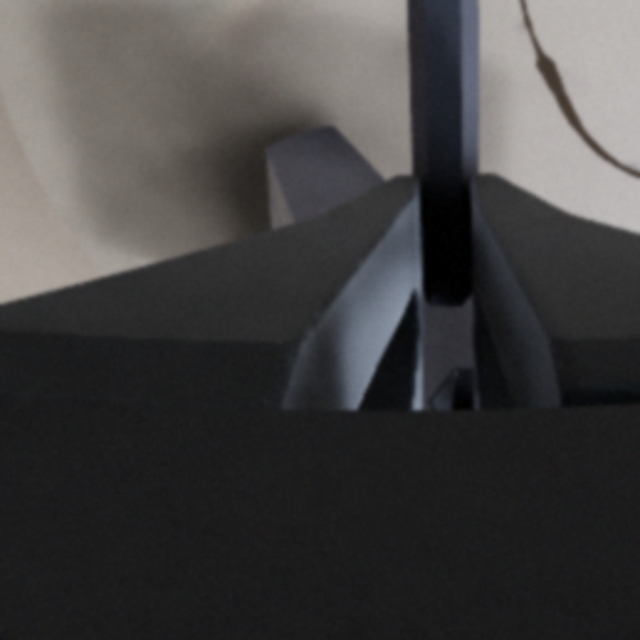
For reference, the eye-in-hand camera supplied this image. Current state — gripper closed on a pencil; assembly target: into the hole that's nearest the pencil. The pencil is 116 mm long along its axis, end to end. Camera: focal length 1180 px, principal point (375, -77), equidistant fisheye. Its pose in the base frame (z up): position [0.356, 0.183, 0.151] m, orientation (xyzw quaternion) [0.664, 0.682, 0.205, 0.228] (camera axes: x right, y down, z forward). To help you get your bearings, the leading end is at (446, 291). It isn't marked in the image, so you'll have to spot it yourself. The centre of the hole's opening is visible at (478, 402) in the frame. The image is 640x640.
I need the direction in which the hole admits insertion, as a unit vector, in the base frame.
[1.00, 0.00, 0.00]
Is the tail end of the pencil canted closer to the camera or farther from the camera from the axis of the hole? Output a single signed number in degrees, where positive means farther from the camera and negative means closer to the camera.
13
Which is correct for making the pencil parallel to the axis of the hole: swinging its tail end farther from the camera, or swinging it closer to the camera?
closer
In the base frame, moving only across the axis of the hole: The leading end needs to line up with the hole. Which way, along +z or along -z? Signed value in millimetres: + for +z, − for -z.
3.9
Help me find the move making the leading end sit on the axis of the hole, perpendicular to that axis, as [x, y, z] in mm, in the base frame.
[0.0, 4.9, 3.9]
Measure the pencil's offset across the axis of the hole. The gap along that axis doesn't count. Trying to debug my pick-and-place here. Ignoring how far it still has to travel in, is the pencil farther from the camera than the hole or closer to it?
Farther
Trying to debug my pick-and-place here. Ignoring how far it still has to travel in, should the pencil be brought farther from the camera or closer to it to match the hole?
Closer
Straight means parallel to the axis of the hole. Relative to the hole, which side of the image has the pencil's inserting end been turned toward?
Right
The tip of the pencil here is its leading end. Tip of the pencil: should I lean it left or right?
Left.
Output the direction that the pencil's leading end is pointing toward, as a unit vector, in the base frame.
[0.97, 0.06, 0.23]
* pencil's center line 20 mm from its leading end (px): (445, 144)
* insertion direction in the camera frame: [-0.02, 0.81, 0.58]
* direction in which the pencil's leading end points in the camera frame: [0.04, 0.93, 0.38]
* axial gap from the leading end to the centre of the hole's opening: 17.9 mm
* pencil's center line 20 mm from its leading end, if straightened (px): (458, 173)
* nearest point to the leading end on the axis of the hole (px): (491, 320)
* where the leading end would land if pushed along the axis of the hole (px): (438, 375)
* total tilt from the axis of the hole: 14°
